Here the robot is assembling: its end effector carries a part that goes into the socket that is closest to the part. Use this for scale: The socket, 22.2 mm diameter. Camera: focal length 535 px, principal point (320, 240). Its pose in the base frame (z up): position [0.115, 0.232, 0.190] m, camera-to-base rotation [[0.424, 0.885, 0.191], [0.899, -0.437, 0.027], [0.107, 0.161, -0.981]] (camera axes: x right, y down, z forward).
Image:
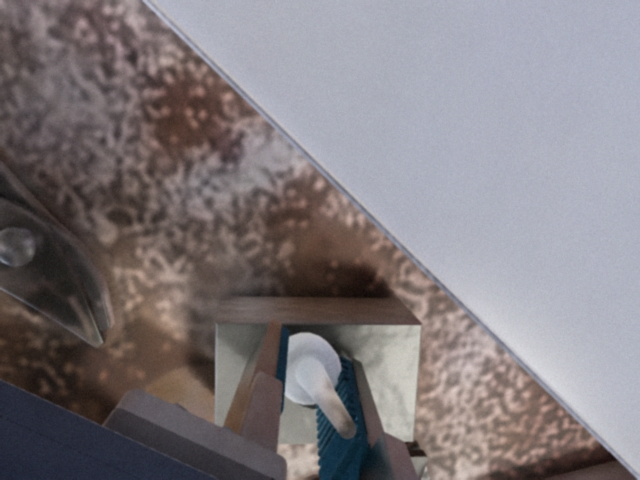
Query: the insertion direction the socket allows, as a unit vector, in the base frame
[0.00, 0.00, -1.00]

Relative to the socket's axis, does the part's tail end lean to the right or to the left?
right

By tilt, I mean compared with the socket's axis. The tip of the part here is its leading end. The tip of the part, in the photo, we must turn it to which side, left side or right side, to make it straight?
right

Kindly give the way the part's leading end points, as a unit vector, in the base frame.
[0.18, -0.13, -0.98]

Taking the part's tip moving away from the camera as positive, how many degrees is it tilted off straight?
12°

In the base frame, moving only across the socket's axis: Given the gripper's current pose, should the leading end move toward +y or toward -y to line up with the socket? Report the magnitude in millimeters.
+y, 2 mm

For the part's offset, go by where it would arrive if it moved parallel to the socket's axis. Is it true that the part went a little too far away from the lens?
No

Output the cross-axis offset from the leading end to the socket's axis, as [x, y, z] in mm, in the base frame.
[7.0, 2.2, 0.0]
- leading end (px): (303, 363)
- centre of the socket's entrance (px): (318, 376)
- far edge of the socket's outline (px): (326, 408)
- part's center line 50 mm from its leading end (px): (329, 402)
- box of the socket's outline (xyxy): [283, 342, 353, 409]
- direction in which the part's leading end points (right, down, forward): [-0.14, 0.06, 0.99]
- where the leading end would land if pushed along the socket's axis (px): (303, 360)
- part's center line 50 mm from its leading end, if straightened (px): (321, 452)
